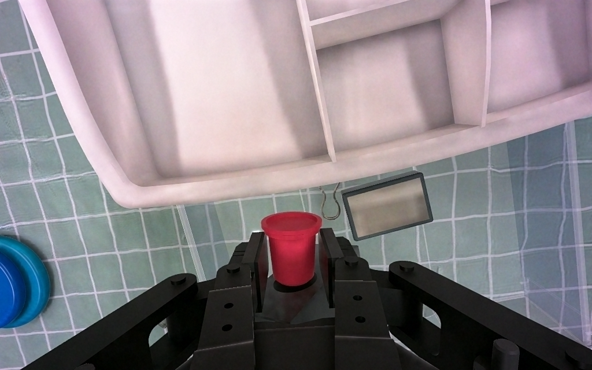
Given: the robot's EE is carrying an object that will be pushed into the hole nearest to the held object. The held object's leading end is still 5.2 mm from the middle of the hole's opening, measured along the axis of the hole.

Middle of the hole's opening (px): (295, 280)
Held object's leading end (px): (293, 277)
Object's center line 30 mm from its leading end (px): (291, 221)
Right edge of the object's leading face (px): (312, 275)
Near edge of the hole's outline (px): (297, 291)
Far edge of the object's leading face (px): (291, 268)
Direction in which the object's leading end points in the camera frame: [0.03, 0.98, 0.21]
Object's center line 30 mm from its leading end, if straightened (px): (281, 221)
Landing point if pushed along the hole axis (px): (295, 286)

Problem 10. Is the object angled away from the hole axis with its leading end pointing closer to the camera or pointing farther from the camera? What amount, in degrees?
Farther, 3°

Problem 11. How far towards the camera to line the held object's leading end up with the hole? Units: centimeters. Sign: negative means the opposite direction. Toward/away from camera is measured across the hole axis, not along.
-0.68
